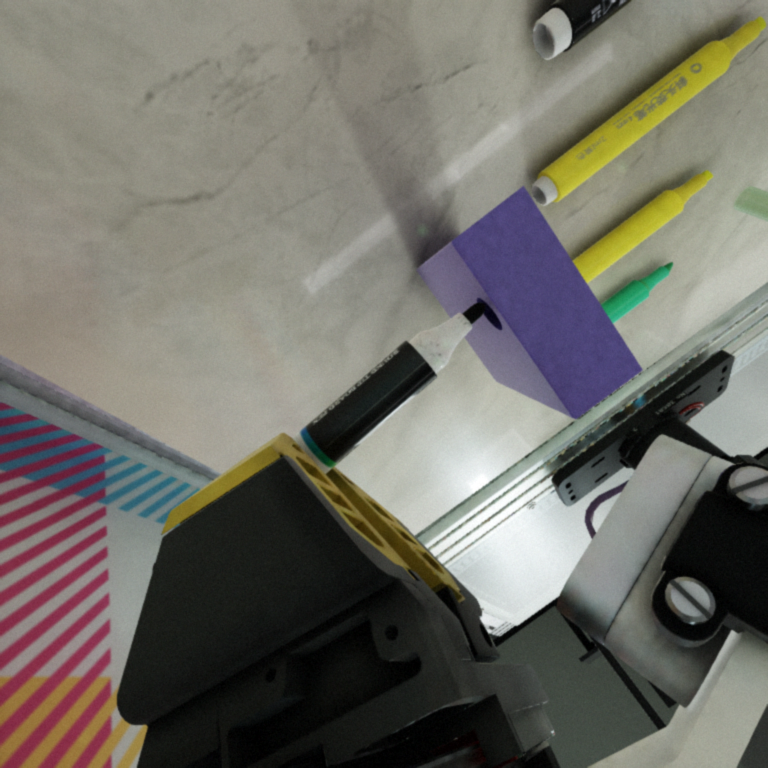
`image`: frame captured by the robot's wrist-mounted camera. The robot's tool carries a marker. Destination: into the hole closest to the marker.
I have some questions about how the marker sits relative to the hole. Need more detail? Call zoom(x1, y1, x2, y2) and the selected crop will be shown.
zoom(360, 250, 520, 410)
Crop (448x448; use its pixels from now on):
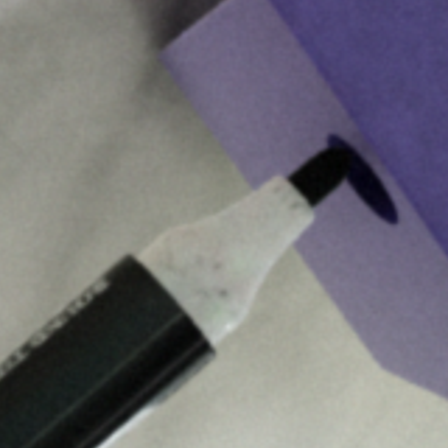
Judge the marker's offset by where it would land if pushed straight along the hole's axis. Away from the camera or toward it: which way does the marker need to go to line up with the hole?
away
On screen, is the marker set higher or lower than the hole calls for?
higher
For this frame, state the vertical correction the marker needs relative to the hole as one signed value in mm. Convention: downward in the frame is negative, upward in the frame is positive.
-3.5 mm
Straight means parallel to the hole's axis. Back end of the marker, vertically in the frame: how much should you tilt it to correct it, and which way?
4°, up
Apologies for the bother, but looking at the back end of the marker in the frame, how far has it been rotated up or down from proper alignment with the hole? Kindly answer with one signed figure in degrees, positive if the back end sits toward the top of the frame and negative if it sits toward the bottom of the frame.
-4°
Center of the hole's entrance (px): (362, 179)
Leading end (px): (348, 151)
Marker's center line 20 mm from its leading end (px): (212, 269)
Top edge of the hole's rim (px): (328, 134)
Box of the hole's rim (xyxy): [326, 133, 398, 224]
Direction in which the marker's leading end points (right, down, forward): [0.76, -0.65, -0.03]
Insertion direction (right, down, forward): [0.80, -0.60, -0.05]
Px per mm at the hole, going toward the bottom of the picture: 8.5
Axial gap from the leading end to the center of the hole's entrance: 1.0 mm
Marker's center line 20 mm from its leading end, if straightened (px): (205, 260)
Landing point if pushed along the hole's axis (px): (355, 146)
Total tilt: 4 degrees
